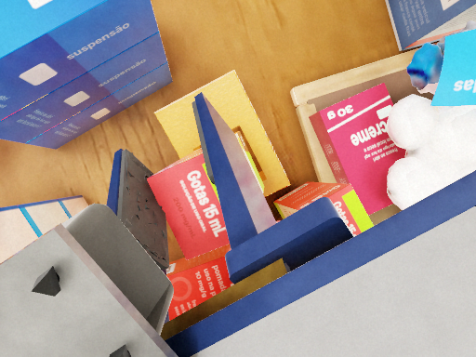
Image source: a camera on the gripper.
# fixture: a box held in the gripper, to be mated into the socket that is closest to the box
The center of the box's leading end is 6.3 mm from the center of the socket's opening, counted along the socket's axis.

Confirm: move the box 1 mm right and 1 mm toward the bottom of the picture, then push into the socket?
Not yet. That move goes the wrong way. Tilt the box's back end 6.0° right and 4.9° toward the bottom of the picture, pivoting on its leading end. Twist it 2.5° counterclockwise, as seen from its back end. Shift the box 1 mm right and 1 mm toward the top of the picture. Then guide it straight in.
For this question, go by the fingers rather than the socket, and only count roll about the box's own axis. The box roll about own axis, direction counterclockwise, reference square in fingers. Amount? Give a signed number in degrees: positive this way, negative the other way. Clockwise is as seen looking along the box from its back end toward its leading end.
-9.1
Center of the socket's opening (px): (230, 164)
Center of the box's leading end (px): (228, 169)
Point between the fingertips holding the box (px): (176, 145)
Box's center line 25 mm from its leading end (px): (223, 176)
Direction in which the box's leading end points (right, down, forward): [0.11, -0.20, 0.97]
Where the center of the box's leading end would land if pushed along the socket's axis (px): (229, 166)
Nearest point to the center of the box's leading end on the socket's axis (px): (230, 166)
